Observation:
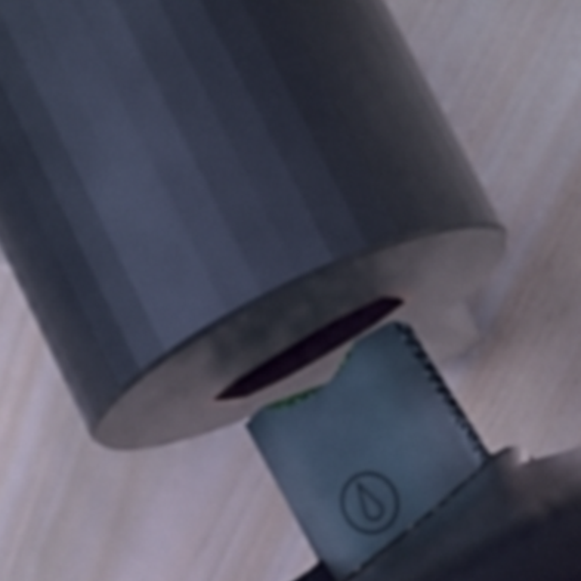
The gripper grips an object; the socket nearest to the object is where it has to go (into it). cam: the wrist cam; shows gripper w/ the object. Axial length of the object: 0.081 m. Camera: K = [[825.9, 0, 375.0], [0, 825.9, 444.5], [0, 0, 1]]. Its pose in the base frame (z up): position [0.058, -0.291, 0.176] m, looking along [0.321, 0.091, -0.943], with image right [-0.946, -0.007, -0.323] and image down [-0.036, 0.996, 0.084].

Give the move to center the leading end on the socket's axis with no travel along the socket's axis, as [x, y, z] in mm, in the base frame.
[0.2, 0.1, 1.2]
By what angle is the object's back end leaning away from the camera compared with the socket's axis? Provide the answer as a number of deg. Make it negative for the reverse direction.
-4
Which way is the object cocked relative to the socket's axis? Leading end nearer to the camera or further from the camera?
Further
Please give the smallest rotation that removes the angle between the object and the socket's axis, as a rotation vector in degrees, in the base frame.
[-2, -1, -4]
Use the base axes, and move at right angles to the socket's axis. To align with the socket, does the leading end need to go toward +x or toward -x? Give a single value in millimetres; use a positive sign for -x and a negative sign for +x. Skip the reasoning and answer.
0
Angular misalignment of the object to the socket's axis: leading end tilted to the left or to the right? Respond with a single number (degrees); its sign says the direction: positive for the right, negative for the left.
-3
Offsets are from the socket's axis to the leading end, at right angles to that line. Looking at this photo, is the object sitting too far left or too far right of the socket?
It's sitting too far right.
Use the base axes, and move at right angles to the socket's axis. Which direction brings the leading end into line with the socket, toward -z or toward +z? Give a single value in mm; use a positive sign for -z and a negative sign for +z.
-1
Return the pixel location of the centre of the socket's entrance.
[308, 351]
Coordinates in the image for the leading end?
[327, 375]
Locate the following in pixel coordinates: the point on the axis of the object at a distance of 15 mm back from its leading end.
[387, 478]
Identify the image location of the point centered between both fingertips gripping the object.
[432, 551]
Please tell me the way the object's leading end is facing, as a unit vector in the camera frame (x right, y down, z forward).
[-0.50, -0.86, 0.14]
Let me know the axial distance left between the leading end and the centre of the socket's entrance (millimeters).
4
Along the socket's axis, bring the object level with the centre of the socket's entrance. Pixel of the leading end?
[314, 350]
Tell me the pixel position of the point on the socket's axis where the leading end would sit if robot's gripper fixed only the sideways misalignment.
[321, 376]
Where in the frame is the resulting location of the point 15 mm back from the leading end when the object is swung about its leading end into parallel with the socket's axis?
[381, 482]
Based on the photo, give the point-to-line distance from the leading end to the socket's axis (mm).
1
